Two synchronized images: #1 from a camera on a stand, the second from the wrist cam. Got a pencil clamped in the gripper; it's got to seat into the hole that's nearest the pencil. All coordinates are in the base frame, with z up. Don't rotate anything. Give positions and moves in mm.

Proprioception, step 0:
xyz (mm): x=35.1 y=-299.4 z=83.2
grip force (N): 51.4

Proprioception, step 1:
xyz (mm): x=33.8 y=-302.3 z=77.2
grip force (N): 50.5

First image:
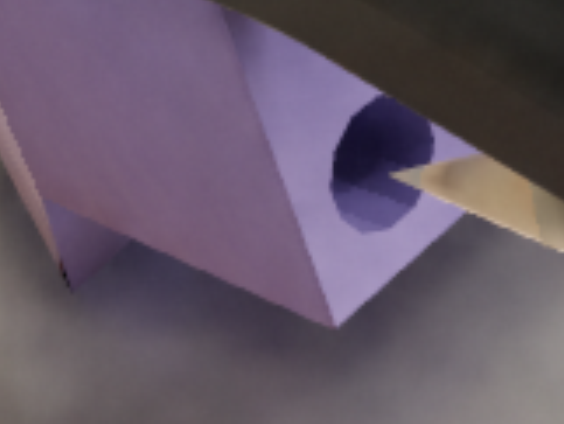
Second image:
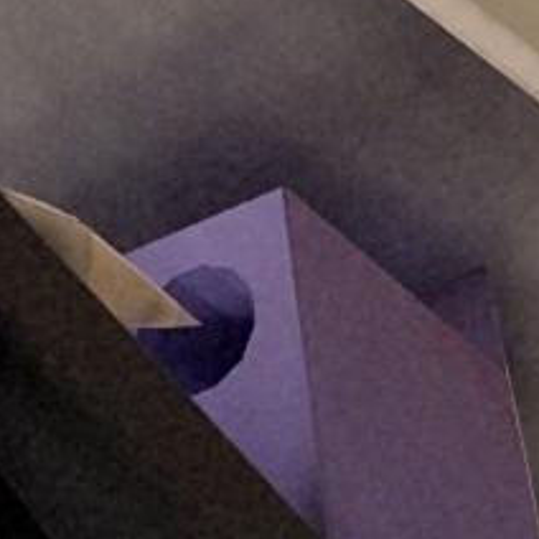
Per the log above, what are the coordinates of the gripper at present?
x=33.8 y=-302.3 z=77.2
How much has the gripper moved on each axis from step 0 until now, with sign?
x=-1.3 y=-2.9 z=-6.0
